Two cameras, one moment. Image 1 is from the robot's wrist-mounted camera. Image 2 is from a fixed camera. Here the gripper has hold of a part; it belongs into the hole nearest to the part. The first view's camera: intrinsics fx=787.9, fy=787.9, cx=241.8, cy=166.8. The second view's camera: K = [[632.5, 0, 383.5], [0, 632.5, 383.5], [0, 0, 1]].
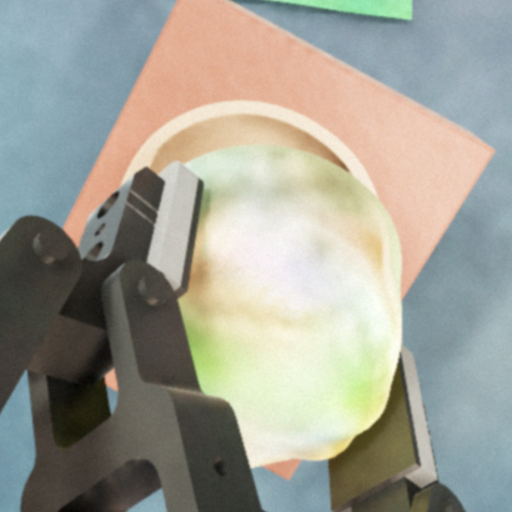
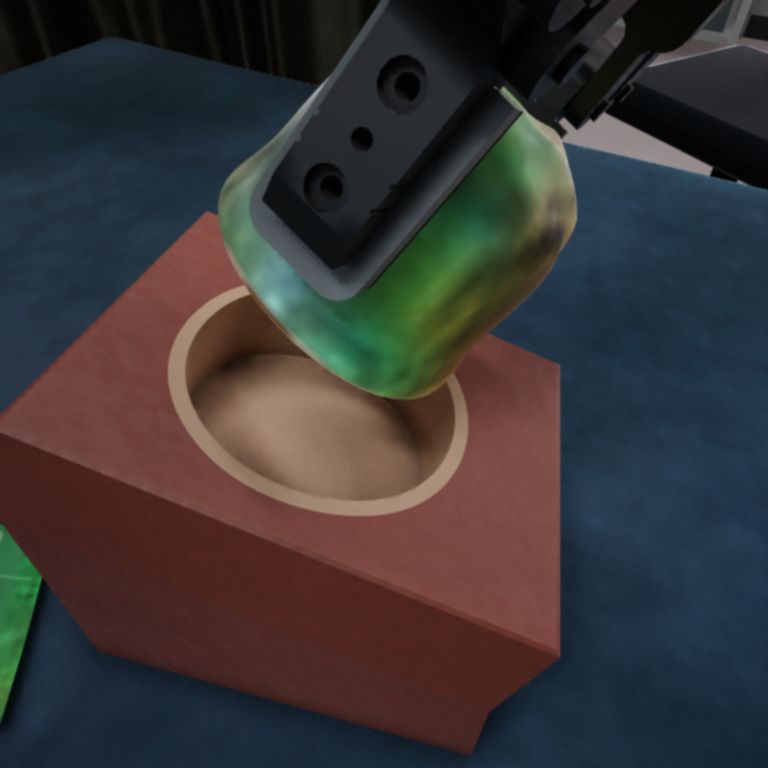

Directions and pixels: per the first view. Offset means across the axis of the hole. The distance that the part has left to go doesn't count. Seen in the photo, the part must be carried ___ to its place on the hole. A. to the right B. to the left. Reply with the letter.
B

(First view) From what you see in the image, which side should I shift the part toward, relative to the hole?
The left

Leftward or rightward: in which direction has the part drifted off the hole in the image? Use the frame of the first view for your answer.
Rightward

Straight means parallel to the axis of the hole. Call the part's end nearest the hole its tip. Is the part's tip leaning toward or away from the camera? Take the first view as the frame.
It's leaning toward the camera.

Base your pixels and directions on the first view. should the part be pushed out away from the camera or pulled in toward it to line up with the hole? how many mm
pushed out away from the camera, 4.4 mm

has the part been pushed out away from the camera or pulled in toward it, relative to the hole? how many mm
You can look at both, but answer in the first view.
pulled in toward the camera, 4.4 mm
